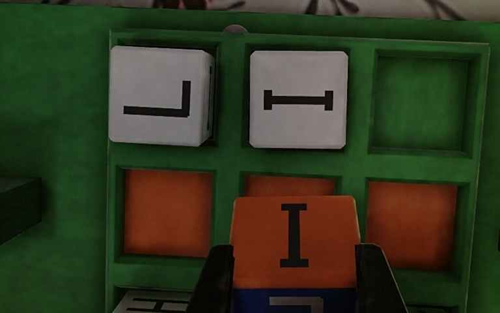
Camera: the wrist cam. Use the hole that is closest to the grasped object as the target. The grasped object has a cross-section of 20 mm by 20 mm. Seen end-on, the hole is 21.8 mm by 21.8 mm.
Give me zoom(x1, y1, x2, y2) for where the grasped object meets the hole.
zoom(130, 33, 410, 313)
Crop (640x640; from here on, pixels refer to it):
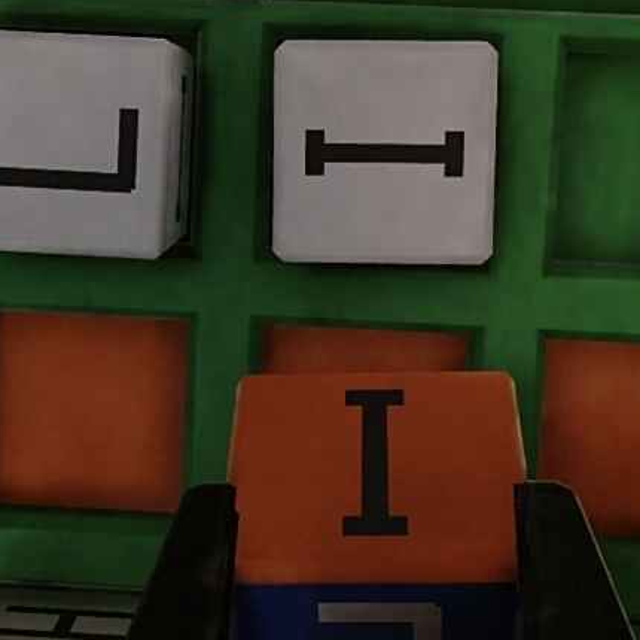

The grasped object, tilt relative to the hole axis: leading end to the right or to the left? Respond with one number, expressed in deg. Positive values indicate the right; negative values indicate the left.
1

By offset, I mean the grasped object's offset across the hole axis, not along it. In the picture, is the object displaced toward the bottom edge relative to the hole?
No

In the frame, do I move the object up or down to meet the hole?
down

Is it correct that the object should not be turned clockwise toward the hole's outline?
No

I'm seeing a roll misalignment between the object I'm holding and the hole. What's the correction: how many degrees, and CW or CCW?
5° CW

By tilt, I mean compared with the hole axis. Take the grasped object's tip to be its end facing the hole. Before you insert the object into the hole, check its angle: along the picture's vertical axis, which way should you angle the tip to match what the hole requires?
Down

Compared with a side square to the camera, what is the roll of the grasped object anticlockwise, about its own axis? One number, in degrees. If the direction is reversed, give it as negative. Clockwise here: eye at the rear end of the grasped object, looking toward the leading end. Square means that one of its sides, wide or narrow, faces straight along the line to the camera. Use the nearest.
1
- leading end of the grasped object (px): (377, 466)
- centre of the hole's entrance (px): (361, 435)
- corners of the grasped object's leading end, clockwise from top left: (237, 366), (513, 362), (504, 557), (257, 558)
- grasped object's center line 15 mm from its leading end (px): (378, 618)
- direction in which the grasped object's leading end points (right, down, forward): [0.06, -0.57, 0.82]
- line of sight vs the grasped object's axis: 43°
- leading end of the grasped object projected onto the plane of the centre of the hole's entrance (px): (365, 378)
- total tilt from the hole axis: 28°
